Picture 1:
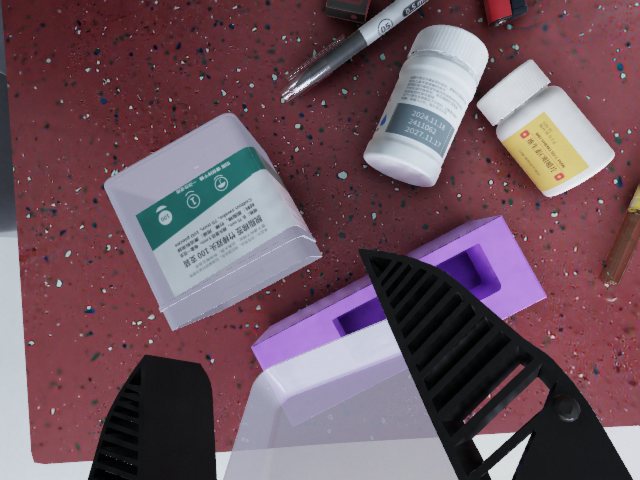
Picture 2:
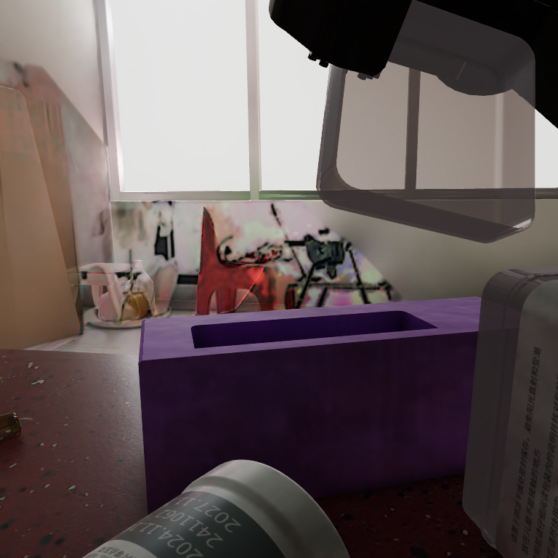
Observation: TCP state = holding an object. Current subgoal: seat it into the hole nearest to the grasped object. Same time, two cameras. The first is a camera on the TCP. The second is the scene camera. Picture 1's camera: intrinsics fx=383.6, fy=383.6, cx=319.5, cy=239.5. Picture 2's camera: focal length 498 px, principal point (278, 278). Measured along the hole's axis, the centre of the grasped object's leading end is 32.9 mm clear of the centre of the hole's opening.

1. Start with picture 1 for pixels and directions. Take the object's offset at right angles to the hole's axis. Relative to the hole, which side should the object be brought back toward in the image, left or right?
Right
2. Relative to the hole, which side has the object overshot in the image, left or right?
Left
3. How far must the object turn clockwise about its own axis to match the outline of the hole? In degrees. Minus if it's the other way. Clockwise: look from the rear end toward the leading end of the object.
0
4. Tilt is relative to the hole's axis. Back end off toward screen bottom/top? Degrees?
Toward screen bottom, 26°
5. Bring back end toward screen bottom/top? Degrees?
Toward screen top, 26°
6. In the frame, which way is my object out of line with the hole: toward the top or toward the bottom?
bottom
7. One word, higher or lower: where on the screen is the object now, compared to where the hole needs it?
lower
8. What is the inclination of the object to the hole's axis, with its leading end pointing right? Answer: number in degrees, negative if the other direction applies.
+1
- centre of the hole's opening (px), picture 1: (416, 304)
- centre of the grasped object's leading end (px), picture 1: (344, 356)
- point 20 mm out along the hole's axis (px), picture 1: (425, 311)
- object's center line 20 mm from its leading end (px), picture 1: (343, 398)
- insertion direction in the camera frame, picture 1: [0.07, 0.02, 1.00]
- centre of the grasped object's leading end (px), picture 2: (423, 220)
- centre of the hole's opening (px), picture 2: (312, 326)
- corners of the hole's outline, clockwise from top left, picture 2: (188, 325), (403, 310), (438, 328), (194, 348)
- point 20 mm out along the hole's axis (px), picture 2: (312, 264)
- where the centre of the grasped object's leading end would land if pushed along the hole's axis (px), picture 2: (418, 320)
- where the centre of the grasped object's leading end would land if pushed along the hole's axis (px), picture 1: (344, 335)
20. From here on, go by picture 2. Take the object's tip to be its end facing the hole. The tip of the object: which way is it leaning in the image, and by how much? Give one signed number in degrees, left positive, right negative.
3°
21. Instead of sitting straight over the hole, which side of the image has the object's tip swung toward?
Left
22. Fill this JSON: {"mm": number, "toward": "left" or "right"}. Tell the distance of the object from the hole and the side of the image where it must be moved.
{"mm": 33.8, "toward": "left"}
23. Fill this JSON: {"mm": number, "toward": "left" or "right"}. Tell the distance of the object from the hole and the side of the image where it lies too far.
{"mm": 33.8, "toward": "right"}
